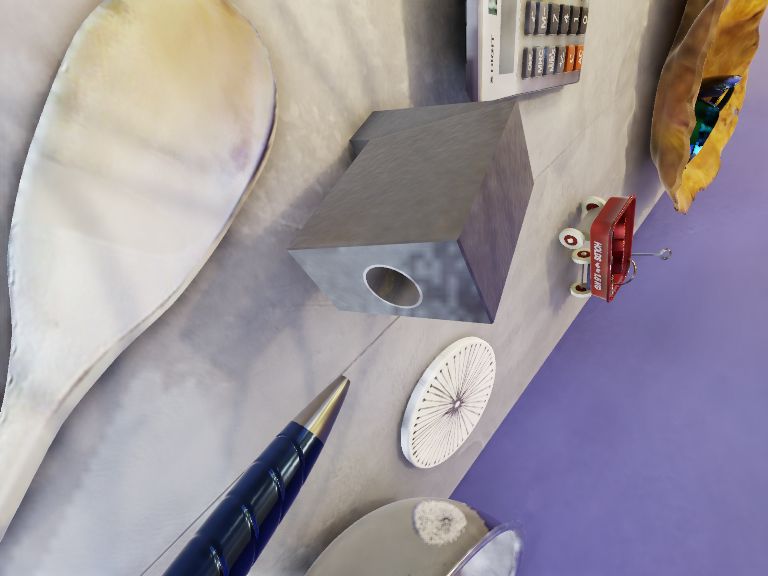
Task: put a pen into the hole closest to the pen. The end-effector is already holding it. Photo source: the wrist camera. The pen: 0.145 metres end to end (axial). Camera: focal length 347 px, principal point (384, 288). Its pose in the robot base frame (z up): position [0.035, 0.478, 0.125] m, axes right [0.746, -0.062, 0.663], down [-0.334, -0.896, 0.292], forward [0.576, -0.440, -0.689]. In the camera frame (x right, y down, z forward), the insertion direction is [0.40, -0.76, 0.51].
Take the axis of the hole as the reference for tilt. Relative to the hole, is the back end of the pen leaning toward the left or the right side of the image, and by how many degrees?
Toward the left side, 8.2 degrees
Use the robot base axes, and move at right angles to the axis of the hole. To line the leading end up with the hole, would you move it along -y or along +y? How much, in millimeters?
-y, 1.3 mm
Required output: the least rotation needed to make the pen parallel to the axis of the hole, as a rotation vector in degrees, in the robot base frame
[1, 4, 9]
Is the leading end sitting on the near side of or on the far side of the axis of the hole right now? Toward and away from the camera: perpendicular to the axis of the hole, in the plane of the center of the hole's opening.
near side
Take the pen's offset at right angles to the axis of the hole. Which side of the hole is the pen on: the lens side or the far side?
the lens side
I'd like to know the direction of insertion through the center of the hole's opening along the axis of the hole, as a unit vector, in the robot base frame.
[0.85, 0.43, -0.31]
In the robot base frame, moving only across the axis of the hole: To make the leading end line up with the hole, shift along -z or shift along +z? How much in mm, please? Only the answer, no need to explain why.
-z, 0.9 mm
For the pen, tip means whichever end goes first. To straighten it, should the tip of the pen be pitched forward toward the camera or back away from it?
The tip should be pitched forward toward the camera.
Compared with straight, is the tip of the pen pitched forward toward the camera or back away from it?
The tip is pitched back away from the camera.
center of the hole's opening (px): (392, 287)
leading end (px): (345, 379)
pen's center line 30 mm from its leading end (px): (249, 514)
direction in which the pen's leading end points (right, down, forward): [0.50, -0.64, 0.59]
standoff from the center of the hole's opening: 28.3 mm
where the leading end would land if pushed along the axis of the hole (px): (393, 284)
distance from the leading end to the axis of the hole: 1.6 mm
